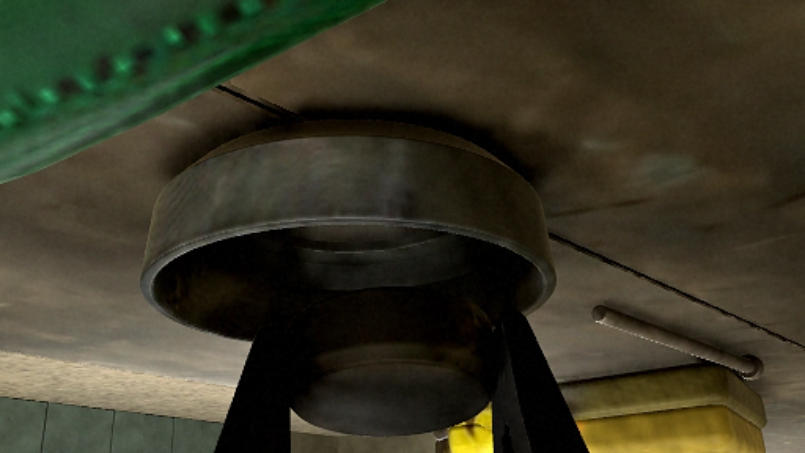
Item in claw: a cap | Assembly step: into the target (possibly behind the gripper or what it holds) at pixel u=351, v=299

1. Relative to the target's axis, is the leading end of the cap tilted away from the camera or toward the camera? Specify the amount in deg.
11° away
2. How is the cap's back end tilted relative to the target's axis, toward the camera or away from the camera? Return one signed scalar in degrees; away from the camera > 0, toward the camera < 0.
-11
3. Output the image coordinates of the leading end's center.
(389, 335)
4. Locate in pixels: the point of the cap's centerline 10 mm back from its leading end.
(391, 397)
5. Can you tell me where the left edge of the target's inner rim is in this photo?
(158, 303)
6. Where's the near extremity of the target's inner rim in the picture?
(345, 225)
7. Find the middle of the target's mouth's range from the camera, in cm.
12.7 cm
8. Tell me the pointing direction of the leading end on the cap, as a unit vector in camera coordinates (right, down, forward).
[-0.04, -0.83, 0.55]
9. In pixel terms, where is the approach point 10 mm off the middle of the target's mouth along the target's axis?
(351, 363)
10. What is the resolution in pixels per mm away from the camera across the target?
2.0
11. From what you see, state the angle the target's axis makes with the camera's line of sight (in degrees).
72
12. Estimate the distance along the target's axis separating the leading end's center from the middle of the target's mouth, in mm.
5.6
